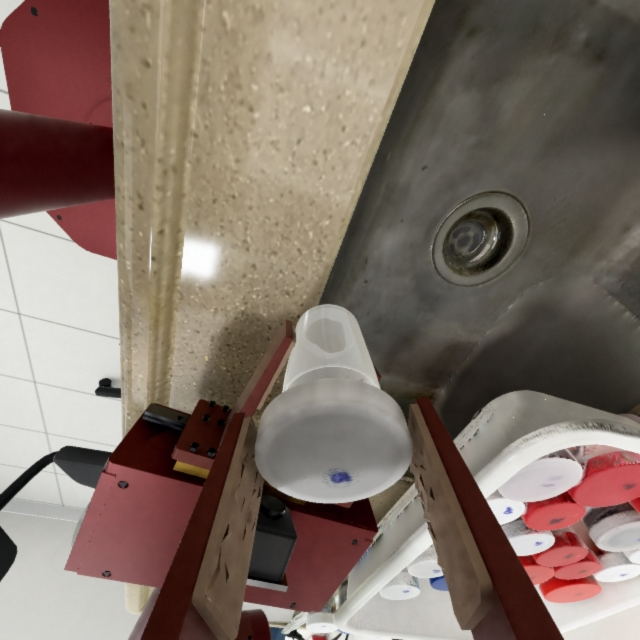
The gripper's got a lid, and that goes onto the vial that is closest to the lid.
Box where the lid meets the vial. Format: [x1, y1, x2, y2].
[180, 230, 480, 530]
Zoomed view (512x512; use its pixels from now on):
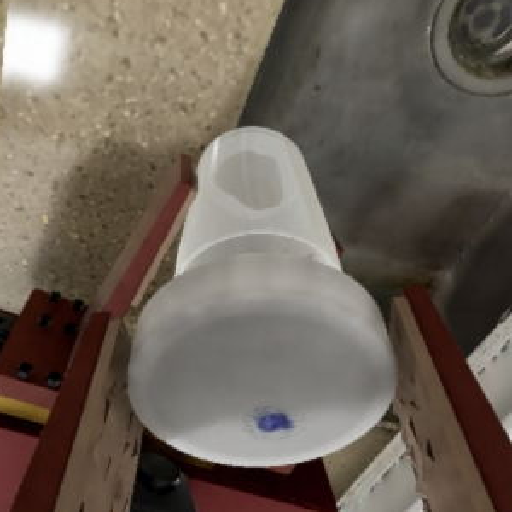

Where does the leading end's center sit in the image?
(259, 346)

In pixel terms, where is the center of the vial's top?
(259, 299)

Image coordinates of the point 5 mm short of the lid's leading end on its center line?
(261, 372)

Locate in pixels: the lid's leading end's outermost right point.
(384, 340)

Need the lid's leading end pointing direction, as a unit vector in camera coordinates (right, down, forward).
[-0.01, -0.48, 0.88]

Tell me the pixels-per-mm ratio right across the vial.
4.4

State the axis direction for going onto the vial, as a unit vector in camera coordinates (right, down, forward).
[-0.01, -0.50, 0.87]

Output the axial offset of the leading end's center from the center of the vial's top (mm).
21.3

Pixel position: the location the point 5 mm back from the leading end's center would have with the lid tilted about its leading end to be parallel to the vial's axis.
(261, 372)

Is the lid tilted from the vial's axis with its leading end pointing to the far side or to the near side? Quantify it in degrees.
1° to the far side

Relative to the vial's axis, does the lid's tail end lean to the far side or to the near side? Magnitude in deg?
1° to the near side

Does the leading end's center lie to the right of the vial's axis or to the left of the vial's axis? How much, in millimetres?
0.4 mm left

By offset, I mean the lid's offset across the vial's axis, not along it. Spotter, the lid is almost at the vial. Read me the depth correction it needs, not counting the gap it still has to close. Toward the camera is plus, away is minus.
-11.5 mm

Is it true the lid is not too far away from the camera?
Yes
